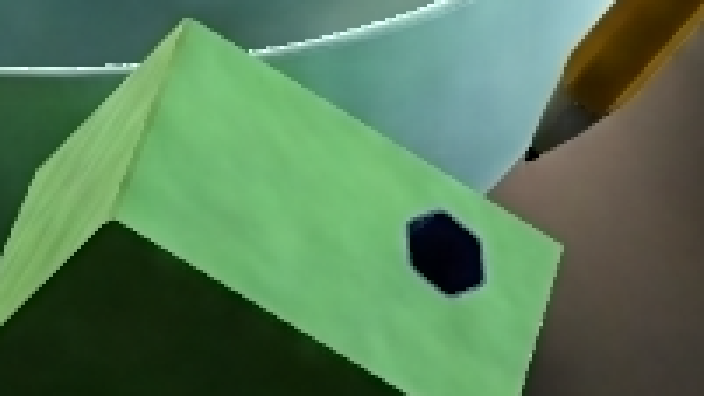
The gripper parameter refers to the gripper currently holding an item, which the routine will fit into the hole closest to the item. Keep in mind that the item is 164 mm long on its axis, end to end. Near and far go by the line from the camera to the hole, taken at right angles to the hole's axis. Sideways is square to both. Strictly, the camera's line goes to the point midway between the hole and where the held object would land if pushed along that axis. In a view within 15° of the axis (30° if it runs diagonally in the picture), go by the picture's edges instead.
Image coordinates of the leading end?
(526, 160)

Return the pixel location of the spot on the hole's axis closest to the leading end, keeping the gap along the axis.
(579, 137)

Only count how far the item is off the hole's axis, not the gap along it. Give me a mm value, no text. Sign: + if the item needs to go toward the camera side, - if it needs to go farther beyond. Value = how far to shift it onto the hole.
-7.9

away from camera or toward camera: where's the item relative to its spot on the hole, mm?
toward camera, 7.9 mm

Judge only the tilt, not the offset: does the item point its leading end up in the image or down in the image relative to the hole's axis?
Down

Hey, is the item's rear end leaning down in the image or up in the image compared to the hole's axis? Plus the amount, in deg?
Up, 5.3 degrees

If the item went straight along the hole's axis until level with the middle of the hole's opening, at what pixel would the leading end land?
(393, 277)

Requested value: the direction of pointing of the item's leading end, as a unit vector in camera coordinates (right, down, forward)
[-0.43, 0.59, 0.69]

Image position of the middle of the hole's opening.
(445, 253)

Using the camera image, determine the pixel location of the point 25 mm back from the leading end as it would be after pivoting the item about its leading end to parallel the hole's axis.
(665, 38)

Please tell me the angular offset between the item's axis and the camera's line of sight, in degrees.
45.9 degrees
